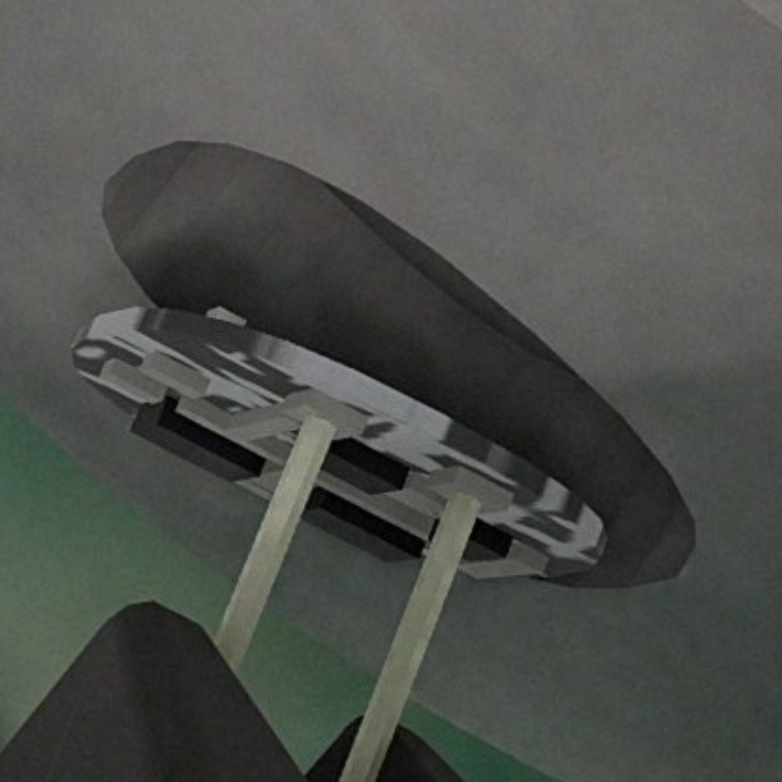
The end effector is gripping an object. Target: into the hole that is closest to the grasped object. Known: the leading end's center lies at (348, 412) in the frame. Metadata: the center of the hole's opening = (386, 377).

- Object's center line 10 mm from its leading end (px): (269, 608)
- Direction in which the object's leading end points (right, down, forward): [0.38, -0.87, 0.31]
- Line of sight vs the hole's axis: 68 deg
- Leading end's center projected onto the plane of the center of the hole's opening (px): (369, 382)
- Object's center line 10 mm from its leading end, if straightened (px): (230, 581)
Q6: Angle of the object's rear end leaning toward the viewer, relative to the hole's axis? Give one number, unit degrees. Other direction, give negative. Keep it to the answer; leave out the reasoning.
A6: -5
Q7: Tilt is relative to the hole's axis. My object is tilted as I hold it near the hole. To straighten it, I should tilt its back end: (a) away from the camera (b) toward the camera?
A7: b
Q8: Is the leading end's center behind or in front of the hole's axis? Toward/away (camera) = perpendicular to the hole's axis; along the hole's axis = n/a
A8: Behind
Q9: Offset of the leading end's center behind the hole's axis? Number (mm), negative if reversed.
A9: 2
